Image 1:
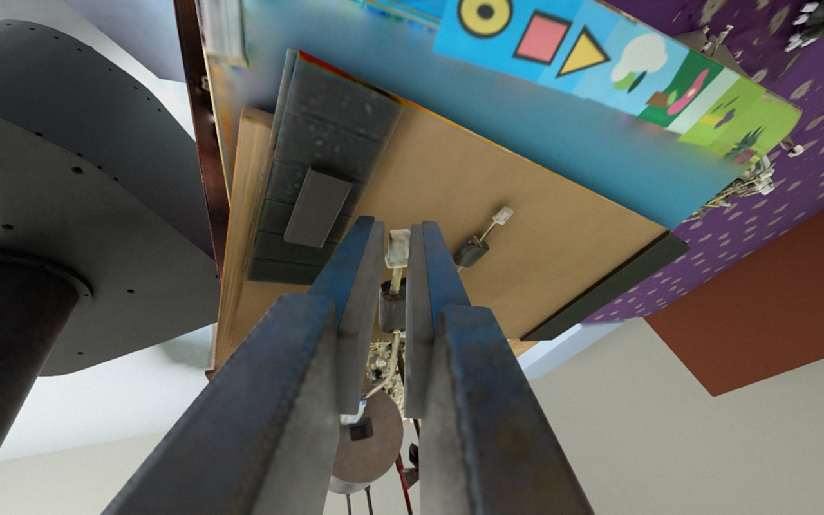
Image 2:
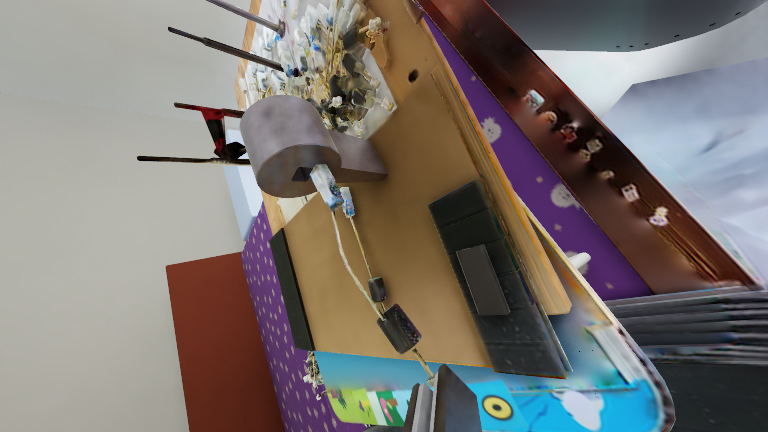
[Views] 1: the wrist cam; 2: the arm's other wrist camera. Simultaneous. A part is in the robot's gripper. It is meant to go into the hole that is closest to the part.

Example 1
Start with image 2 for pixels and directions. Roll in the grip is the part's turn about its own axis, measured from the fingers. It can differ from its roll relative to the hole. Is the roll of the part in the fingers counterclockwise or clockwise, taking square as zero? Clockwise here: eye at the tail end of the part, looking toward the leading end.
Counterclockwise
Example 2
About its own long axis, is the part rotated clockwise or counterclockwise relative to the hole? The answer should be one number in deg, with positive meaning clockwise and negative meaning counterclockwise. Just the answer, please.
-1
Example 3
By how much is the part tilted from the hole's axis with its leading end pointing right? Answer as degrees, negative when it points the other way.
-6
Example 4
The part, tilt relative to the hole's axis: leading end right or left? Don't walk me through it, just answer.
Left
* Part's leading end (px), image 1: [349, 416]
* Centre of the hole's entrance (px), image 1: [361, 428]
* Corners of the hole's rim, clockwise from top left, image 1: [348, 420], [371, 416], [374, 436], [350, 441]
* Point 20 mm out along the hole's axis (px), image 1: [368, 418]
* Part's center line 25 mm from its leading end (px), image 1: [355, 398]
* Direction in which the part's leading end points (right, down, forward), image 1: [-0.27, 0.74, 0.61]
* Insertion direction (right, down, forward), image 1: [-0.32, 0.67, 0.67]
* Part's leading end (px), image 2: [317, 169]
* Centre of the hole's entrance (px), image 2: [302, 174]
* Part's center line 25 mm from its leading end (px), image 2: [335, 200]
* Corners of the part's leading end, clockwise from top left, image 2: [314, 163], [326, 163], [320, 175], [308, 175]
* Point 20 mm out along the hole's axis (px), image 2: [313, 200]
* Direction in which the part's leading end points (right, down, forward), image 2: [-0.51, -0.82, 0.26]
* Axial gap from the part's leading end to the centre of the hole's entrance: 0.6 mm
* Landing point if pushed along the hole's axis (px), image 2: [317, 168]
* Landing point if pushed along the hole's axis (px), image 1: [349, 416]
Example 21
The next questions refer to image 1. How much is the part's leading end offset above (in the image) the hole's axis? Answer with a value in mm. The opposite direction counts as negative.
5.7
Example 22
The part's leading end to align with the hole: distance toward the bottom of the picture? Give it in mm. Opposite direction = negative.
5.7
